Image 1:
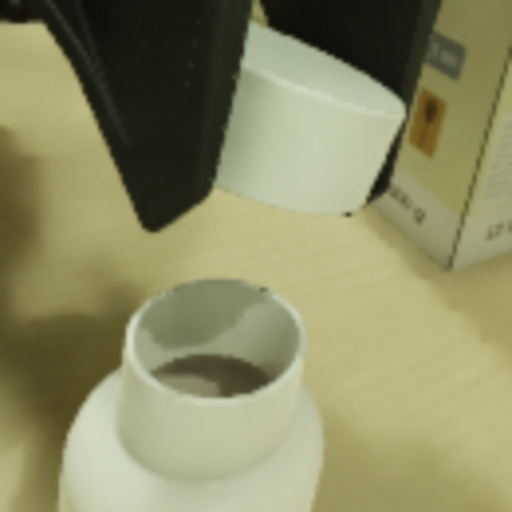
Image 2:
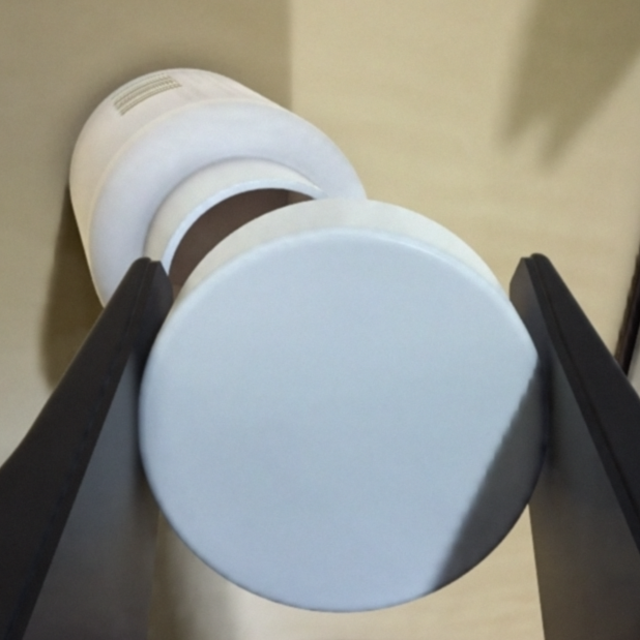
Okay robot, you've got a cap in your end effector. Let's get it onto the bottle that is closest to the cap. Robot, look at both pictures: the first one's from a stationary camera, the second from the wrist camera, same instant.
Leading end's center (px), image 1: (250, 150)
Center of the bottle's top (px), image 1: (220, 333)
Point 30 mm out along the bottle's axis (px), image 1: (244, 198)
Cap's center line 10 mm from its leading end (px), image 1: (273, 100)
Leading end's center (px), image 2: (343, 378)
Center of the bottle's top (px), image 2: (268, 287)
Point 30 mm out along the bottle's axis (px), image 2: (318, 351)
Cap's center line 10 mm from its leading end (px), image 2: (343, 405)
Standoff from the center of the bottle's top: 39.7 mm
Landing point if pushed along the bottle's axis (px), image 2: (271, 288)
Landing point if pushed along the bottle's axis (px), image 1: (218, 334)
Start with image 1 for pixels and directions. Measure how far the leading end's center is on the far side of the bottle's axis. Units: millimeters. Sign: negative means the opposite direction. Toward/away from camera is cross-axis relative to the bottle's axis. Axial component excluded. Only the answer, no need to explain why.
-0.3
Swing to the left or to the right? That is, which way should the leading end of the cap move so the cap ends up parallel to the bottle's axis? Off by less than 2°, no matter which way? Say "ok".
Right
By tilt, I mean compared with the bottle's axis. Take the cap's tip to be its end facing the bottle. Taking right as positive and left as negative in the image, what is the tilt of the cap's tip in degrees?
-13°
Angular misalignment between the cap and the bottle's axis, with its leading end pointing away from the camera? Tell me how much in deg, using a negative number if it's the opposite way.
-9
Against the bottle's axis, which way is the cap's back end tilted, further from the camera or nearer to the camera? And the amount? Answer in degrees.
9° further
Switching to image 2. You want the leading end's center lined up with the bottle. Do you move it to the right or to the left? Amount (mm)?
0.5 mm left
